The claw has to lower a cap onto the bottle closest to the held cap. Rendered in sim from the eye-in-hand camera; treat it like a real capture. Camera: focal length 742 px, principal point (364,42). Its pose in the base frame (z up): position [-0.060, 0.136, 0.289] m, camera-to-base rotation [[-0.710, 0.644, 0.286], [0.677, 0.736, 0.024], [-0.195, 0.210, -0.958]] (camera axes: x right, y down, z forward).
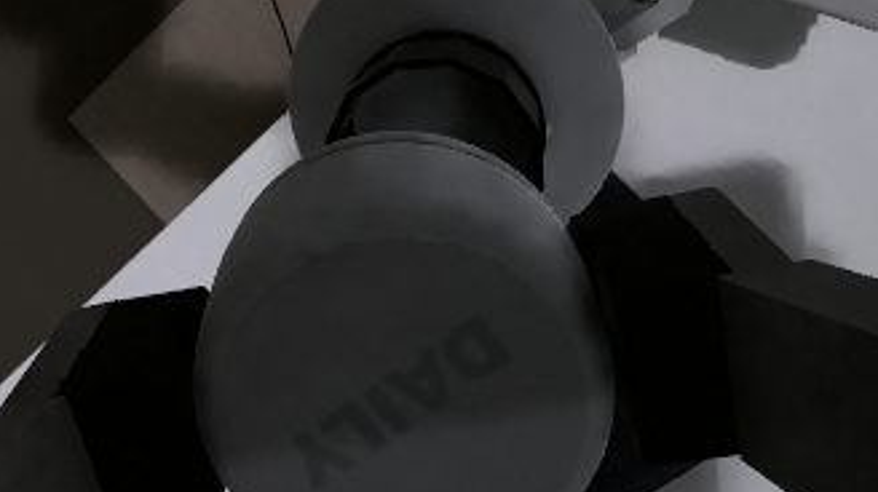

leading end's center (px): (400,301)
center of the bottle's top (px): (432,163)
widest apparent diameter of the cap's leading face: 358 px
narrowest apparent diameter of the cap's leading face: 329 px
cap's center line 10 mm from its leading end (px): (400,352)
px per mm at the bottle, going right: 6.5
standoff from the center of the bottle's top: 33.8 mm
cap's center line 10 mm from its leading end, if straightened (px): (385,355)
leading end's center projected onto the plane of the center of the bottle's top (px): (432,183)

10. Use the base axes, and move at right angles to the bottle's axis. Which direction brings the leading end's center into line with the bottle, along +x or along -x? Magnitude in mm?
-x, 2.2 mm

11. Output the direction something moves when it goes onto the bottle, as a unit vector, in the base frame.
[0.00, 0.00, -1.00]

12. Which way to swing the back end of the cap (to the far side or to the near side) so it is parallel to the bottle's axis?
far side

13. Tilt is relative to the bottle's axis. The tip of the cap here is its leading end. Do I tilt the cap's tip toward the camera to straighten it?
Yes.

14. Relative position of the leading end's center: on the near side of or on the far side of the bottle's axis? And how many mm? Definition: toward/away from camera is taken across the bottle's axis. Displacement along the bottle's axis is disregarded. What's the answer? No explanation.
far side, 3.1 mm

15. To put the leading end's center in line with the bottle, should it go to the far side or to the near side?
near side

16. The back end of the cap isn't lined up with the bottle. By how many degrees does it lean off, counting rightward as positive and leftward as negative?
+8°

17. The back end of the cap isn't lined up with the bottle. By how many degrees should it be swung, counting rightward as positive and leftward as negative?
-8°

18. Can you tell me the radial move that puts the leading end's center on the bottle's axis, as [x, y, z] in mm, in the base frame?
[-2.2, -2.4, 0.0]

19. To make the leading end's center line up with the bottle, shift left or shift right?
left
